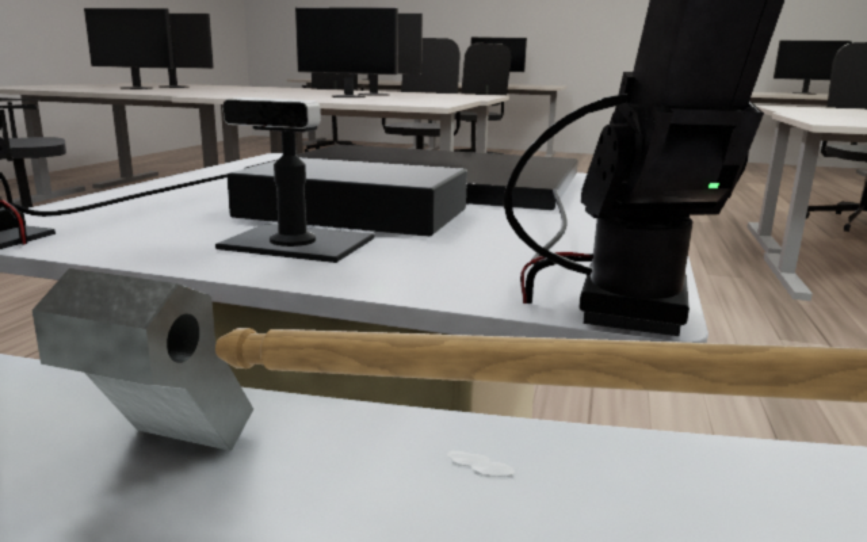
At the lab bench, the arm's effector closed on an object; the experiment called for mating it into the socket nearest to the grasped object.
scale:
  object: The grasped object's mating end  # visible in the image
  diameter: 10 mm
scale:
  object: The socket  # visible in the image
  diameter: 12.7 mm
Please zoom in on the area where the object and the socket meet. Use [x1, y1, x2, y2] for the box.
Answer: [120, 220, 350, 450]
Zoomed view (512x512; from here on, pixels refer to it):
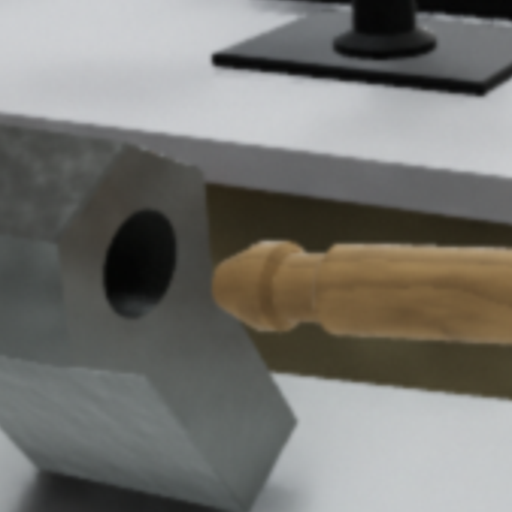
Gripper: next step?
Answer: Tilt the object's back end 6° toward the bottom of the picture and 3° further from the camera, pivoting on its leading end. Then slide it straight in.
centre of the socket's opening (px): [141, 263]
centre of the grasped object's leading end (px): [227, 284]
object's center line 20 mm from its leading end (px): [383, 290]
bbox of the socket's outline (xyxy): [103, 209, 176, 318]
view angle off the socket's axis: 54°
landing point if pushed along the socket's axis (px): [144, 270]
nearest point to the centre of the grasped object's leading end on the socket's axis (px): [224, 277]
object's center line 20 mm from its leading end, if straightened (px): [384, 310]
